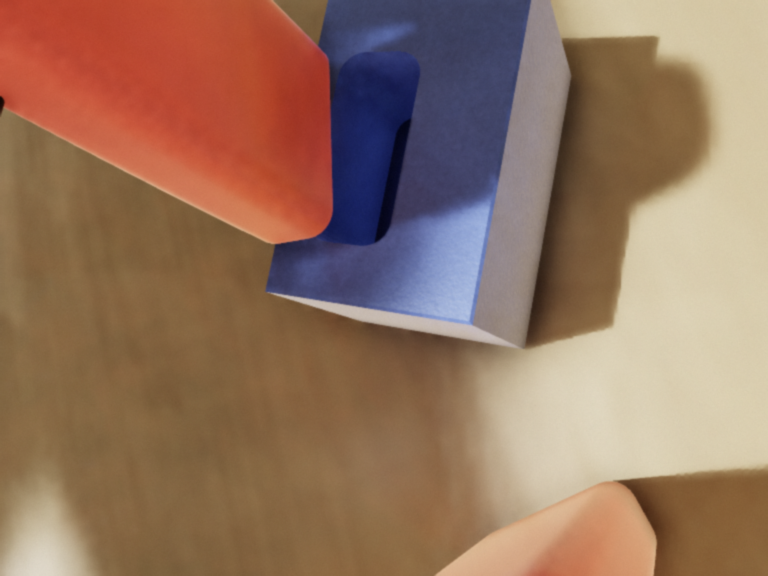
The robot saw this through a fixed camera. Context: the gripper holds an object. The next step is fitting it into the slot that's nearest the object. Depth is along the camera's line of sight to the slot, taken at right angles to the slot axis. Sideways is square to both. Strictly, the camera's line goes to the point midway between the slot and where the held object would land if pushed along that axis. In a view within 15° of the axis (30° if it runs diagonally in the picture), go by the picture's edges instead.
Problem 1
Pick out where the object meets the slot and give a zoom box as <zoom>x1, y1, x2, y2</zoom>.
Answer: <zoom>20, 0, 470, 450</zoom>
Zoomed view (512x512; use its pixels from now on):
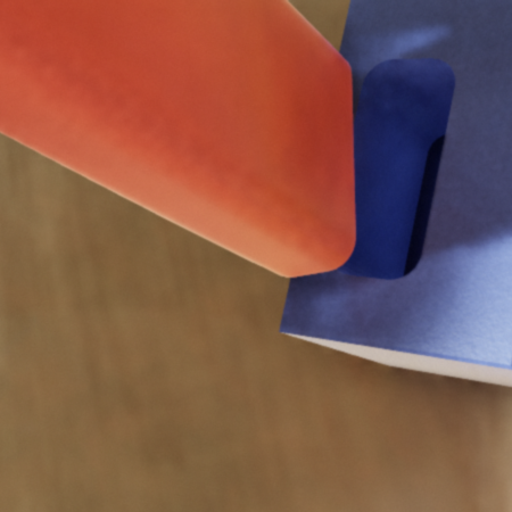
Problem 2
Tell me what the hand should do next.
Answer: Twist the object 14.8° clockwise, as seen from its tail end. Shift the object 9 mm up in the image and 6 mm towards the camera. Then guide it straight in.
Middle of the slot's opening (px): (390, 166)
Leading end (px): (311, 165)
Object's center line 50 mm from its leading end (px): (111, 15)
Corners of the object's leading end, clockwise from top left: (270, 74), (353, 49), (358, 267), (269, 282)
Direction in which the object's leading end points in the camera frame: [0.39, 0.19, 0.90]
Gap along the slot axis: 12 mm
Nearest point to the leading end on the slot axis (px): (364, 142)
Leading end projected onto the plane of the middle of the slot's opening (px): (341, 186)
